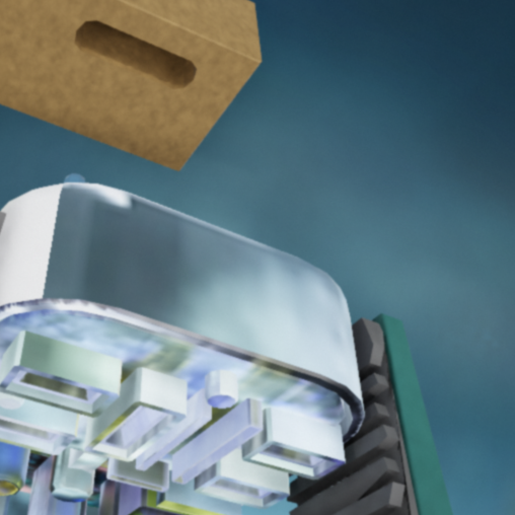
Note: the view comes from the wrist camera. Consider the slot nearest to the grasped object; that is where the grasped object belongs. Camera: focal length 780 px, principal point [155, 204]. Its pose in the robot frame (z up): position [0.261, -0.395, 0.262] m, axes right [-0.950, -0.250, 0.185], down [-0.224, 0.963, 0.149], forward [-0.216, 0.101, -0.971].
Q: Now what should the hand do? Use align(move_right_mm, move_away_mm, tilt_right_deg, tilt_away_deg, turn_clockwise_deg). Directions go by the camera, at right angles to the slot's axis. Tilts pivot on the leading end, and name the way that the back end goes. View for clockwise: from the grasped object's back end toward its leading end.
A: align(2.1, -19.1, 1, -1, -1)
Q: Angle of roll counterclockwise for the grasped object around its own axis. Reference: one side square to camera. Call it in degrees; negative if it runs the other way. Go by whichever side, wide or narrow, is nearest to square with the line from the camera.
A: -22
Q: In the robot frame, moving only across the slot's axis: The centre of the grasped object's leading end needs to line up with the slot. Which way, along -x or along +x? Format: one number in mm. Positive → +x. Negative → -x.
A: +2.5
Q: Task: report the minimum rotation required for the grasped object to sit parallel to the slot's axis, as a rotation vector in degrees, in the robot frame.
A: [1, -1, 1]
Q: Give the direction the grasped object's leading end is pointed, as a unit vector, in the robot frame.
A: [-0.02, -0.66, -0.75]
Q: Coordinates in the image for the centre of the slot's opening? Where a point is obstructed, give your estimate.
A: [136, 56]
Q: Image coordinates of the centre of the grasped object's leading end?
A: [117, 193]
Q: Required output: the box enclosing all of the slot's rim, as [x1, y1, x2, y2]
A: [74, 20, 196, 88]
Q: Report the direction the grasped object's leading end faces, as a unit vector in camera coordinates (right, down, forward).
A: [0.04, -0.74, 0.67]
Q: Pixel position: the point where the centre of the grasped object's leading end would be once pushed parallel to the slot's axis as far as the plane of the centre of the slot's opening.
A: [122, 123]
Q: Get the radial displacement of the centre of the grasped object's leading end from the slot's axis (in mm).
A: 19.2
